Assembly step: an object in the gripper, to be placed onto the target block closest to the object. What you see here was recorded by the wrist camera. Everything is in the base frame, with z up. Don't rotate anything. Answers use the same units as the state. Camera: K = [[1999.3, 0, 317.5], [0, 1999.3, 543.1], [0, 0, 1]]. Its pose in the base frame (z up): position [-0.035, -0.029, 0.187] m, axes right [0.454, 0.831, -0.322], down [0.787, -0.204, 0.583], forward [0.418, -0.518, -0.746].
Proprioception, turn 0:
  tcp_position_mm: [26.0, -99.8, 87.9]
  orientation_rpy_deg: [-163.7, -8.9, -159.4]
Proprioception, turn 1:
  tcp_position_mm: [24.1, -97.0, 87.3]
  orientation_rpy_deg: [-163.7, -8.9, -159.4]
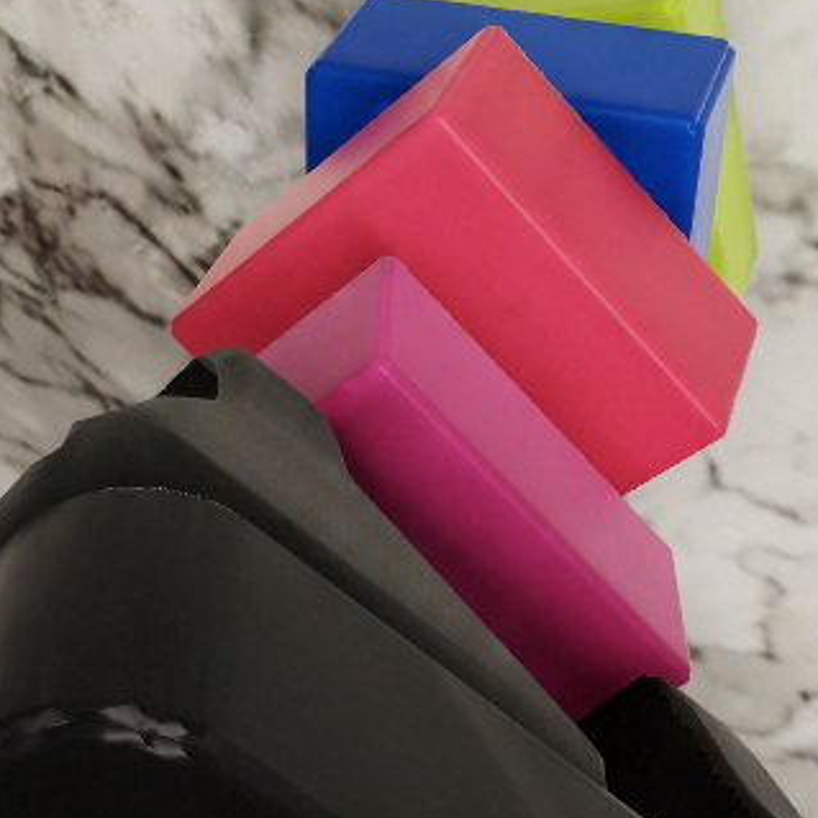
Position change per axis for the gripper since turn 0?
[-1.9, 2.8, -0.6]
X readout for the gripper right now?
24.1
